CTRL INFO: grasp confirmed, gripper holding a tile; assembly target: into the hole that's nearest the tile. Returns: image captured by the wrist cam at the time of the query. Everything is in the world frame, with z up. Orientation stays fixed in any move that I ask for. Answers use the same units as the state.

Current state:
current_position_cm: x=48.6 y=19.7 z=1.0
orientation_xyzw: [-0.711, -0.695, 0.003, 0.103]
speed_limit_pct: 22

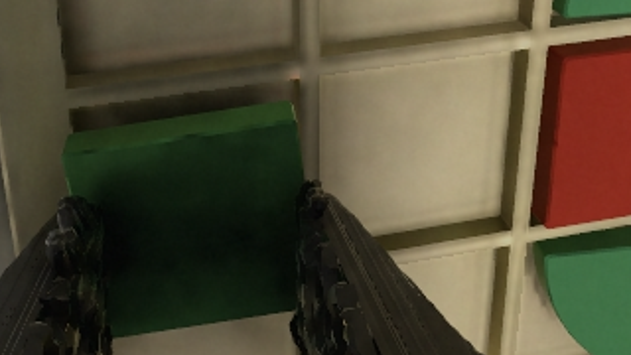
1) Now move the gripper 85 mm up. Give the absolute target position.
x=48.6 y=19.7 z=9.5

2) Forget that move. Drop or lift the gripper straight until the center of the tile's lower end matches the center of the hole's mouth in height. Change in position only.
x=0.0 y=0.0 z=-0.3

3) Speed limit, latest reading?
22%
